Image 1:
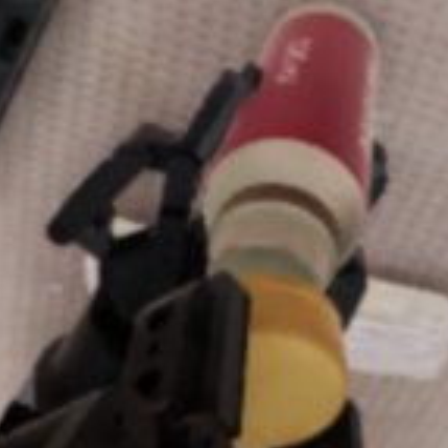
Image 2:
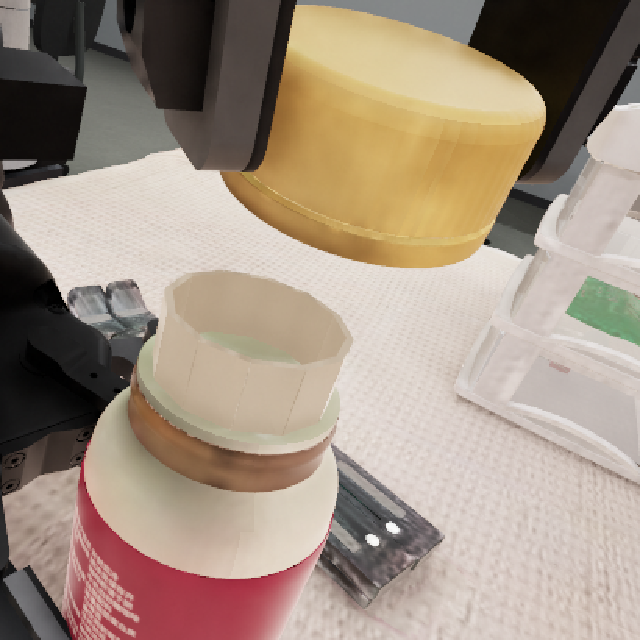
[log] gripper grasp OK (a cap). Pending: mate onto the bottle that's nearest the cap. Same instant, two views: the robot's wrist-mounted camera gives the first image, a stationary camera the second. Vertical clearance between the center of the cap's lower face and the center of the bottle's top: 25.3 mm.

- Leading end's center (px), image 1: (259, 337)
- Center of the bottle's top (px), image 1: (264, 289)
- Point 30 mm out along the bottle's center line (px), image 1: (245, 372)
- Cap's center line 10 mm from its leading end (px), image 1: (260, 369)
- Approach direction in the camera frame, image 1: [0.13, -0.56, 0.82]
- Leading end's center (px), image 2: (352, 188)
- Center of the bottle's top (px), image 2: (260, 313)
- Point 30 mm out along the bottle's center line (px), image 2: (314, 136)
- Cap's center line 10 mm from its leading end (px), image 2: (376, 120)
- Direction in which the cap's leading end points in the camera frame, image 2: [-0.20, 0.69, 0.69]
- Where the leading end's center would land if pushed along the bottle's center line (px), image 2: (300, 335)
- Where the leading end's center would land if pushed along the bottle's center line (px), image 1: (275, 269)

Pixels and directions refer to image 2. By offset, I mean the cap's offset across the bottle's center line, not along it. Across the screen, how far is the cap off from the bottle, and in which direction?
7.6 mm to the right

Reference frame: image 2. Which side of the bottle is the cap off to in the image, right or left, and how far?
Right, 7.6 mm

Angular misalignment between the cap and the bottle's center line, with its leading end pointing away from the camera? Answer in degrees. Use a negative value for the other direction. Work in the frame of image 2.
11

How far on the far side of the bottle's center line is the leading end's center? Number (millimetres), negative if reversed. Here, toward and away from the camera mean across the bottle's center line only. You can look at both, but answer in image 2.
-3.1

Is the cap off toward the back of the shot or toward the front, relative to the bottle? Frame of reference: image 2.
Toward the front

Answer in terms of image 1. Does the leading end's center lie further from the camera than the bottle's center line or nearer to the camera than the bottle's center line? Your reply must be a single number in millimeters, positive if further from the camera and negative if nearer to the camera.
-8.1

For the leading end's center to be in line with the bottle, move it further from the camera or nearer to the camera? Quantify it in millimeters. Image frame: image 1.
8.1 mm further

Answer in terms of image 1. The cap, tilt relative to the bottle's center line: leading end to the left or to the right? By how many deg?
11° left

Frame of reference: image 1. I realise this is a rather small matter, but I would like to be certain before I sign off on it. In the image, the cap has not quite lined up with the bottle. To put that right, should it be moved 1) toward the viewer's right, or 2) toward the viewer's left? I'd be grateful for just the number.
2
